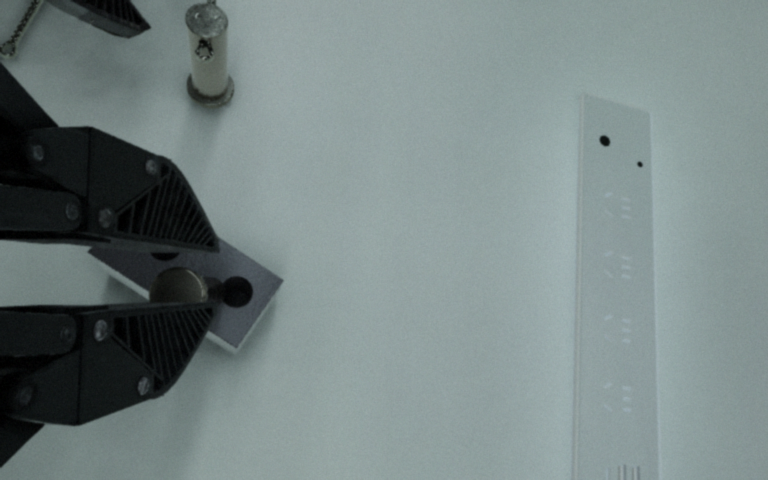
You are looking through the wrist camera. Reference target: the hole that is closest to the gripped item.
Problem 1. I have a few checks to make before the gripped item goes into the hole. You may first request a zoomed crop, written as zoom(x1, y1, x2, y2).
zoom(140, 230, 280, 370)
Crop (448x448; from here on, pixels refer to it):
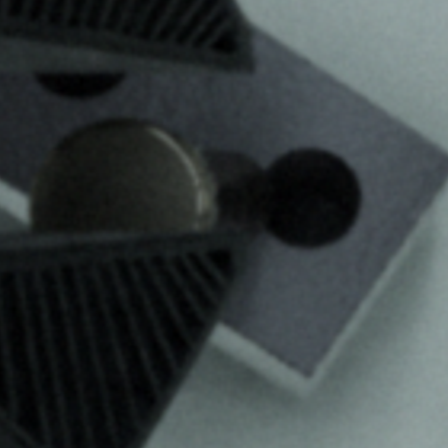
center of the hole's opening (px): (309, 197)
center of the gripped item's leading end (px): (223, 200)
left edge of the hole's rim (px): (256, 195)
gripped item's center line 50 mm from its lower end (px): (146, 204)
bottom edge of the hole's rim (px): (305, 248)
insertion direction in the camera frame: [-0.26, 0.26, 0.93]
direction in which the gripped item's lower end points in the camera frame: [-0.14, 0.09, 0.99]

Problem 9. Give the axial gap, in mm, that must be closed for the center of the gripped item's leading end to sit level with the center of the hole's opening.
Can't tell exactly from nearly end-on: about 0 to 20 mm. A look from the side would settle it.
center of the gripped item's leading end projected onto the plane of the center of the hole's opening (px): (224, 206)

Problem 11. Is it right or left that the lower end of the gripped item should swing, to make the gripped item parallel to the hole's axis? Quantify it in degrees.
left, 7°

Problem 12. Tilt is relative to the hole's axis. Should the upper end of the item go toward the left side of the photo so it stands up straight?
No

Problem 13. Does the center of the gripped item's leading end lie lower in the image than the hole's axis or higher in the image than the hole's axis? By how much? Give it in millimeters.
lower, 1.7 mm

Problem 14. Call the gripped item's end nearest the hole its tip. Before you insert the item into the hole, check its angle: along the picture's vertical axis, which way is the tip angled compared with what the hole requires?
Up
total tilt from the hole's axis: 13°
